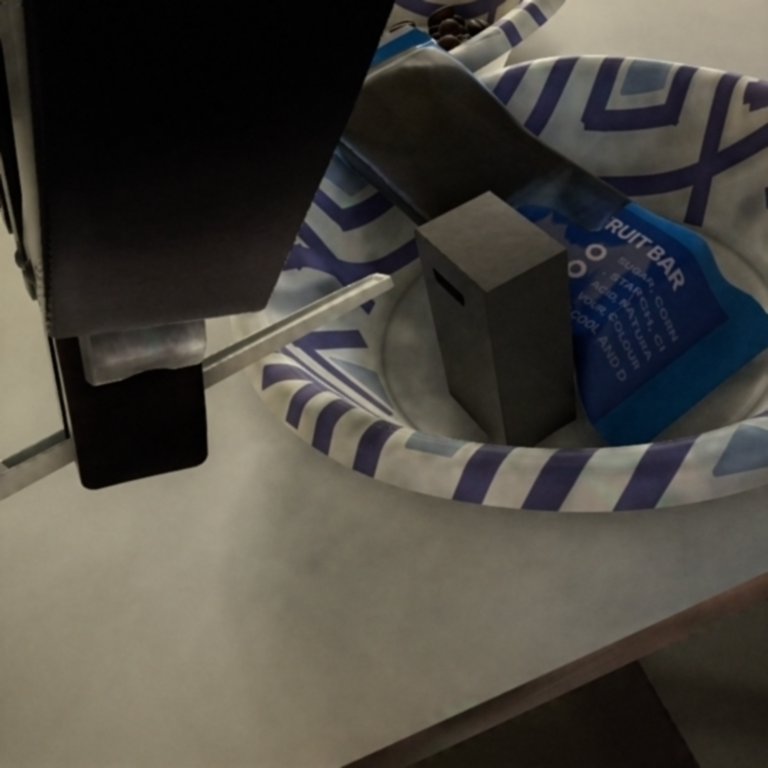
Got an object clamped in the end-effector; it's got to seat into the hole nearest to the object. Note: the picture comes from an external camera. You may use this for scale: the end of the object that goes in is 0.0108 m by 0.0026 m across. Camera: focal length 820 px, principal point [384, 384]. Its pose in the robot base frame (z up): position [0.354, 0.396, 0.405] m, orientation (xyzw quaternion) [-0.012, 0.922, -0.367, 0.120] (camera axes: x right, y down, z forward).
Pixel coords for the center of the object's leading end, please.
[385, 279]
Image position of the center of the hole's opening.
[448, 287]
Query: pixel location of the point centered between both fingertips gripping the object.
[129, 440]
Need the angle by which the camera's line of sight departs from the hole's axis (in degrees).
71
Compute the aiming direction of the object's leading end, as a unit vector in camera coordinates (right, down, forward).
[0.85, -0.48, 0.20]
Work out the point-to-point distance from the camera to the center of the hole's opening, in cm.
16.2 cm
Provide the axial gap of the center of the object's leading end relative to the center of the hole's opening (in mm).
11
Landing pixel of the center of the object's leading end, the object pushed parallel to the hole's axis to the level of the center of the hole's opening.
[433, 253]
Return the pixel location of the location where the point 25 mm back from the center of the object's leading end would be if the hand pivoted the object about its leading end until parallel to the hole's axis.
[269, 339]
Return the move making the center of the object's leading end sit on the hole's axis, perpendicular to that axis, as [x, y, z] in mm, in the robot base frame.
[-2.1, 3.0, -6.2]
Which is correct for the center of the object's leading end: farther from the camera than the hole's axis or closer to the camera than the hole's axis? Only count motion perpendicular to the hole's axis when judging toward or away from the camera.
closer
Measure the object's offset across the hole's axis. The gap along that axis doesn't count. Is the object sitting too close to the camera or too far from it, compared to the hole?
Too close
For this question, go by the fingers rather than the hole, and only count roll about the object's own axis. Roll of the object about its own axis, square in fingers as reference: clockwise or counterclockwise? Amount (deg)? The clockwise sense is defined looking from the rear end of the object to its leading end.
24 degrees counterclockwise
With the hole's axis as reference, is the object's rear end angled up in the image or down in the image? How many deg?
1 degree down
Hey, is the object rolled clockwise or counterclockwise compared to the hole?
counterclockwise
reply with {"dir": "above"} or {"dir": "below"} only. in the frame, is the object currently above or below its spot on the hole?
{"dir": "above"}
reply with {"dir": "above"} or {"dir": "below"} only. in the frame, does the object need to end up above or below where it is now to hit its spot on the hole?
{"dir": "below"}
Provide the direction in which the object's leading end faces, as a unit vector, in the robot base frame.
[-0.81, -0.59, 0.01]
